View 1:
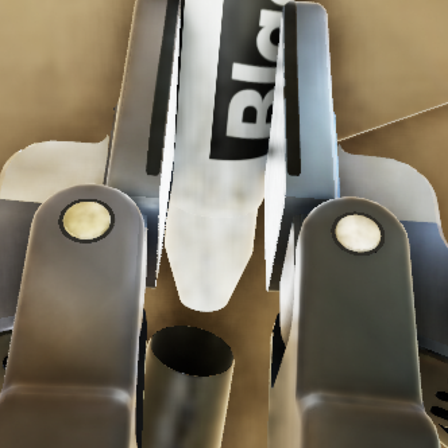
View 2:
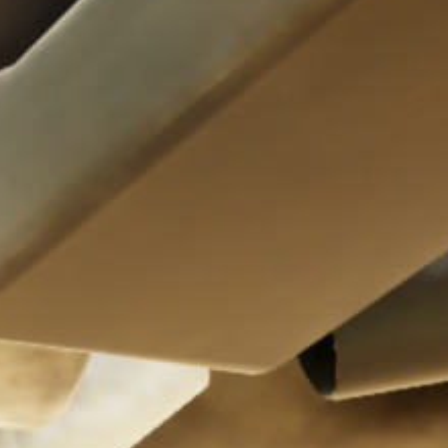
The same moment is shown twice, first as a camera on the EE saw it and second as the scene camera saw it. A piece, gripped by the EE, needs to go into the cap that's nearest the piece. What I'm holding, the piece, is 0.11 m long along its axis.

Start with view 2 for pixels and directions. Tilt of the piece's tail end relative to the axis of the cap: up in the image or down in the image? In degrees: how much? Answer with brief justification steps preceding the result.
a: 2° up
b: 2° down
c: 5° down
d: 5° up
Leading end at (188, 343)
10 mm back along its center line: (81, 382)
If it were straight, that would be at (75, 373)
The difference has a component of 9.7 px down in the image
At about 11.91 px/mm, that's 9.7 / 11.91 = 0.8 mm
Its tail end leans asin(0.8 / 10) = 5° that way, so its leading end points up in the image
Answer: c

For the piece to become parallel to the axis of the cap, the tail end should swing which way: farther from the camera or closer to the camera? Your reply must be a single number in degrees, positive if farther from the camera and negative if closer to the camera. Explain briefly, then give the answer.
If it were straight, the piece would be seen about 78° from end-on
It's seen about 72° from end-on
Its tail end leans 78 - 72 = 6° closer to the camera, so its leading end points farther from the camera
Answer: 6

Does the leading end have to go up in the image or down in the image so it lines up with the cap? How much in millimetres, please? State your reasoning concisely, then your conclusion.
Leading end at (188, 343), cap at (308, 314)
Gap along the axis ≈ 10.9 mm
Pushed straight in, it lands at (308, 312)
Its miss has a component of 1.7 px up in the image
Scale that way ≈ 11.7 px/mm
Offset = 1.7 / 11.7 = 0.1 mm
Answer: down, 0.1 mm
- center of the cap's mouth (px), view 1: (191, 351)
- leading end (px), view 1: (203, 298)
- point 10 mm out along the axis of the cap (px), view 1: (203, 302)
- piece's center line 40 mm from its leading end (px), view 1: (225, 68)
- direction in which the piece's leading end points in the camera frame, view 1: [-0.09, 0.92, 0.38]
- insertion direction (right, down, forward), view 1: [-0.22, 0.90, 0.37]
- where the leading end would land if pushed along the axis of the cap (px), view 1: (190, 352)

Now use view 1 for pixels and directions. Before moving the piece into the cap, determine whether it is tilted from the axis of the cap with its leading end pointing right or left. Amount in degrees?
right, 7°

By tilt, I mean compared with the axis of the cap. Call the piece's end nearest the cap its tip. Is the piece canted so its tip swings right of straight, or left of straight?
Right

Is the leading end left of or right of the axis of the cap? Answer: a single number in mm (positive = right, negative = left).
-0.1
